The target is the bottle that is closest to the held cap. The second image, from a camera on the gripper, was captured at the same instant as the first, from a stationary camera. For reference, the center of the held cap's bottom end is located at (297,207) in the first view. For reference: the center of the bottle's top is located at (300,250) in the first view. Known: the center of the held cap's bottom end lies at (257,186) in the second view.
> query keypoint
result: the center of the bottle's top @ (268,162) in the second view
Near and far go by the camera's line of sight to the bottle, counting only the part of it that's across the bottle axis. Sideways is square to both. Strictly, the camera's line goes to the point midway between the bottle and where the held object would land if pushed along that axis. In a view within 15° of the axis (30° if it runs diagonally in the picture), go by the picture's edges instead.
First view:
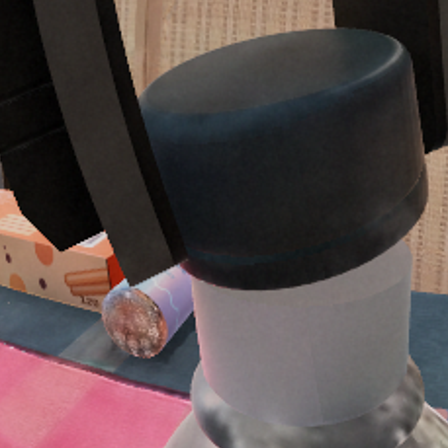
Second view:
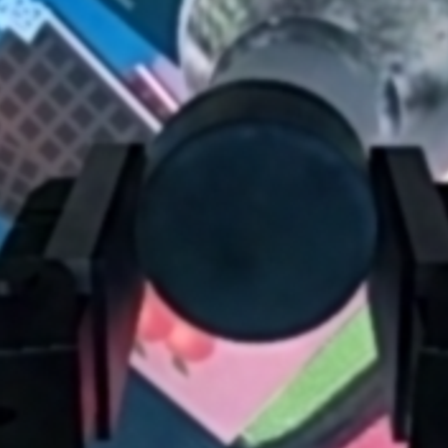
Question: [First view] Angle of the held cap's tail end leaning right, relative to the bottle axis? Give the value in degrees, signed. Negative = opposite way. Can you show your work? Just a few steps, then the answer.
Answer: Leading end at (297,207)
10 mm back along its center line: (279,129)
If it were straight, that would be at (299,123)
The difference has a component of 19.2 px left
At about 8.77 px/mm, that's 19.2 / 8.77 = 2.2 mm
Its tail end leans asin(2.2 / 10) = 13° that way, so its leading end points right
Final answer: -13

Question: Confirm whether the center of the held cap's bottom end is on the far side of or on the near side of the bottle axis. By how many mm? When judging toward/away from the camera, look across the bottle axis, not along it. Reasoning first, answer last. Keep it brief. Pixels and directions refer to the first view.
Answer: The first view: leading end at (297,207), bottle at (300,250)
The second view: leading end at (257,186), bottle at (268,162)
Let g be the gap along the axis, d the offset away from the first view's camera, and s the offset to the right in the first view
s ≈ -0.5 mm
In the first view it looks 5.0 mm out along the axis: 0.91 g + 0.41 d = 5.0
In the second view it looks 3.5 mm out along the axis: 0.47 g + 0.88 d + 0.09 s = 3.5
Solving: g = 4.8 mm, d = 1.4 mm
Final answer: 1.4 mm to the far side

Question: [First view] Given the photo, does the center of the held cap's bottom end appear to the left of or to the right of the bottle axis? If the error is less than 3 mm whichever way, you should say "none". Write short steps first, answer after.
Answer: Leading end at (297,207), bottle at (300,250)
Gap along the axis ≈ 4.9 mm
Pushed straight on, it lands at (296,245)
Its miss has a component of 3.8 px left
Scale that way ≈ 8.21 px/mm
Offset = 3.8 / 8.21 = 0.5 mm
Final answer: none

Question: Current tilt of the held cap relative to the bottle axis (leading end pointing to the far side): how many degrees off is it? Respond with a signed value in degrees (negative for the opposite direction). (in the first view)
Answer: +10
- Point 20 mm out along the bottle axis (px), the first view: (306,80)
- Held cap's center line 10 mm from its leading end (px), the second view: (256,214)
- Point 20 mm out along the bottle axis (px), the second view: (225,223)
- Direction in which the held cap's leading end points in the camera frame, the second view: [0.00, -0.26, 0.97]
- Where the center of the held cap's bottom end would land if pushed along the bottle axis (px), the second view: (266,172)

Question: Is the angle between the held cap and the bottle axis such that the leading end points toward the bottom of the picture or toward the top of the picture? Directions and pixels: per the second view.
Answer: Down

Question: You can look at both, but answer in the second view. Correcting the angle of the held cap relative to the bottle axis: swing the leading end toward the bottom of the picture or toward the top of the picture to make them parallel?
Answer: Up
